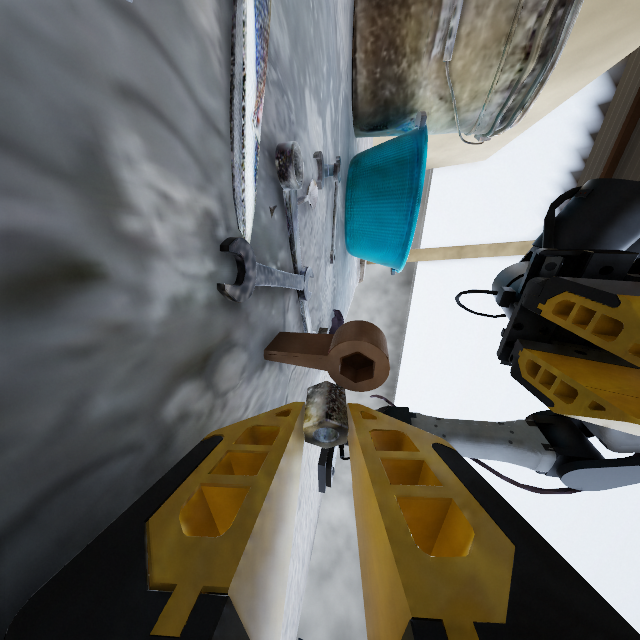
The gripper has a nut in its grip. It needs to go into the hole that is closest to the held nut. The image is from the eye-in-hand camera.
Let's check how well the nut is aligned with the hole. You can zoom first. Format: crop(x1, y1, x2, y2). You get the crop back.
crop(260, 300, 390, 430)
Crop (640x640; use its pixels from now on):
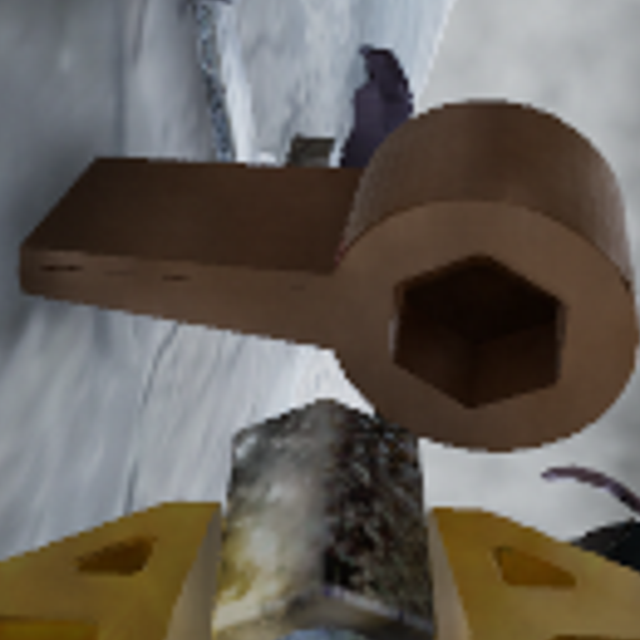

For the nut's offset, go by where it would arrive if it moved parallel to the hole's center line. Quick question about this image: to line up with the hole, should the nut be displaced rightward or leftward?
It should be displaced rightward.

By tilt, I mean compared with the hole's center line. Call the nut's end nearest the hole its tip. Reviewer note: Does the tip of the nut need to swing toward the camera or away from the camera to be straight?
The tip needs to swing 5° away from the camera.

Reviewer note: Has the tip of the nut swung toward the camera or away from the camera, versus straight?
The tip has swung 5° toward the camera.

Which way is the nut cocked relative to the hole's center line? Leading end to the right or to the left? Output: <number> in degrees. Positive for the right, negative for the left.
-11

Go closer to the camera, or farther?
Closer.

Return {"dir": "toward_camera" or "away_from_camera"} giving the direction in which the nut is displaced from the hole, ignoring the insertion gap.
{"dir": "away_from_camera"}

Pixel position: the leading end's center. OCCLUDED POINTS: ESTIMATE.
[326, 469]

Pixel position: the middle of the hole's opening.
[476, 334]

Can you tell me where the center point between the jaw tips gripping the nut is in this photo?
[320, 549]

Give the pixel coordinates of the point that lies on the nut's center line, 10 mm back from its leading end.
[325, 565]

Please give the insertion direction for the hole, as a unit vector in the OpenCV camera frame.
[0.22, -0.41, 0.88]

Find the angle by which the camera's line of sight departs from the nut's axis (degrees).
51

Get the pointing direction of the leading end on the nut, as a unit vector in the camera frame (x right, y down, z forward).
[0.03, -0.51, 0.86]

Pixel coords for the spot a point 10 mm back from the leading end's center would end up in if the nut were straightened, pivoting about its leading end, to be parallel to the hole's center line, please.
[303, 555]

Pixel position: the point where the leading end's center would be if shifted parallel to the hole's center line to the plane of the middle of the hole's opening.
[358, 345]
